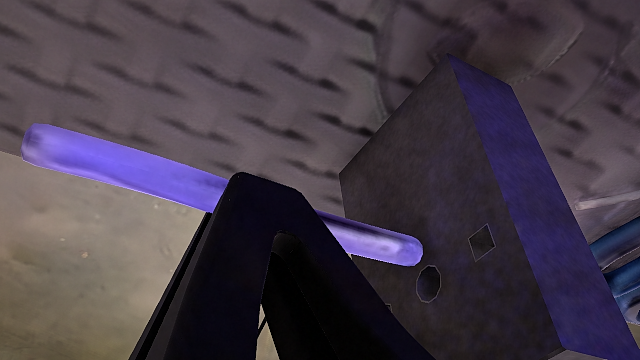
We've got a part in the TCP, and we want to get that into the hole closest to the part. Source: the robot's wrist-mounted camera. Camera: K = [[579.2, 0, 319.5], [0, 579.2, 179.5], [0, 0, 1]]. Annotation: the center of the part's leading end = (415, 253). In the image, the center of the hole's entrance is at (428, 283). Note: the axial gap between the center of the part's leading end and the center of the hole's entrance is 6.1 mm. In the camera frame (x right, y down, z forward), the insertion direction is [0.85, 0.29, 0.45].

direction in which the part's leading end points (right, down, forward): [0.81, 0.27, 0.51]
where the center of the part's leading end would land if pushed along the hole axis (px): (436, 259)
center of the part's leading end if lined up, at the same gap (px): (407, 277)
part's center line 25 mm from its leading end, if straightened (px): (321, 224)

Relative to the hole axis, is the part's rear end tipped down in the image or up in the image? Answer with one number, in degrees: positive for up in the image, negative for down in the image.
-0.9

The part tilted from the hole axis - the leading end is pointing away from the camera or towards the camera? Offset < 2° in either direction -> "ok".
away

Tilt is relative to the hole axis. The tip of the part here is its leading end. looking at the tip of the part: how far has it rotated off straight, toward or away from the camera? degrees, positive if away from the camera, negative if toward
+4.4°

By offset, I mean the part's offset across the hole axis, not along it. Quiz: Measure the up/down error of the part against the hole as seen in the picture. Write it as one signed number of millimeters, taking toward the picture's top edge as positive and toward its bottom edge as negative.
+5.7 mm

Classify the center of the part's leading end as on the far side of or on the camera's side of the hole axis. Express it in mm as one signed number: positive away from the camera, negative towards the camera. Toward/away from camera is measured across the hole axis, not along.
-0.6
